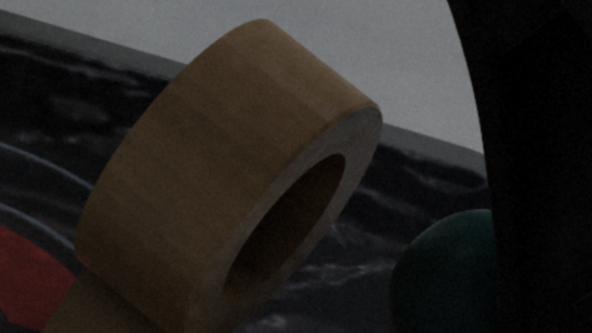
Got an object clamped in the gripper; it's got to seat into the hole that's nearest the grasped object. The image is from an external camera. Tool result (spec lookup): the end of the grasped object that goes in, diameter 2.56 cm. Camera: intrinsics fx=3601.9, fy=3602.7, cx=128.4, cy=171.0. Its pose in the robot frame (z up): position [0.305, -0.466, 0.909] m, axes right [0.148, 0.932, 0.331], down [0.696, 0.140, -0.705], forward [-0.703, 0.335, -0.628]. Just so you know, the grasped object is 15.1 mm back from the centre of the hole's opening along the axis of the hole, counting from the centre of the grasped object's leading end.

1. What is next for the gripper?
Tilt the object's tail end 13° toward the top of the picture and 11° nearer to the camera, pivoting on its leading end. Move the object 12.2 mm toward the bottom of the picture and 4.6 mm nearer to the camera. Then slide it straight in.

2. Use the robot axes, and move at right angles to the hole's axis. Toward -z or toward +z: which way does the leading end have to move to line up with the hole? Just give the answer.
-z

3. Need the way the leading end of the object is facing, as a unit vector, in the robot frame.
[-0.70, -0.65, 0.30]

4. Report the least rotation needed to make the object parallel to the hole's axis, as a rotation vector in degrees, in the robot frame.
[12, -13, 0]

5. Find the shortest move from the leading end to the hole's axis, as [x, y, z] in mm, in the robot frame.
[7.7, -8.3, -6.5]

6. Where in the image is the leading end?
(424, 230)

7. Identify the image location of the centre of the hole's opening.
(284, 228)

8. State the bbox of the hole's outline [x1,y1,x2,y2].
[222, 153, 345, 302]

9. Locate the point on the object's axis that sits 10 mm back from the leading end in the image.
(467, 286)

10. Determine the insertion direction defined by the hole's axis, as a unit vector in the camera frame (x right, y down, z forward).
[-0.74, -0.60, 0.29]

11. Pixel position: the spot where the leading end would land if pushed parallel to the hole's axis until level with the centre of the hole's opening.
(343, 166)

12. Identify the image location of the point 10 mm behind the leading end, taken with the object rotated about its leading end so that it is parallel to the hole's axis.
(478, 273)

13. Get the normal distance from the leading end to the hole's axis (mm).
13.1 mm
